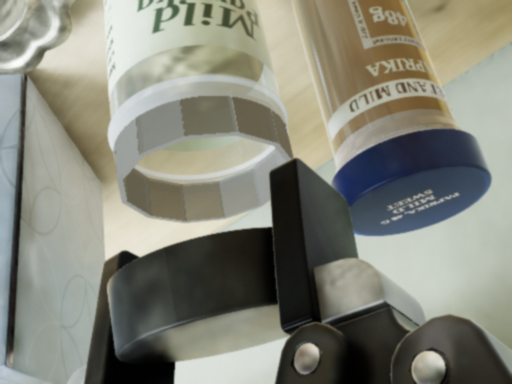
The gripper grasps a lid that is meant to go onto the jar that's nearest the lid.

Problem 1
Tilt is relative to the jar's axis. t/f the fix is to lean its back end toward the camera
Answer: true
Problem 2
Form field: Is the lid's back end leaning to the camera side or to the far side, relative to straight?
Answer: The back end leans 3° to the far side.
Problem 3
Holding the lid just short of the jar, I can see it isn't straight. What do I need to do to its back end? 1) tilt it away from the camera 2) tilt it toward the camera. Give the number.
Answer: 2
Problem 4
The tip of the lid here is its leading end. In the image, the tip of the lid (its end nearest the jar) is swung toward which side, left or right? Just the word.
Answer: left
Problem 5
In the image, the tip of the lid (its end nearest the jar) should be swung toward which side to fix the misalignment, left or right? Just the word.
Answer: right
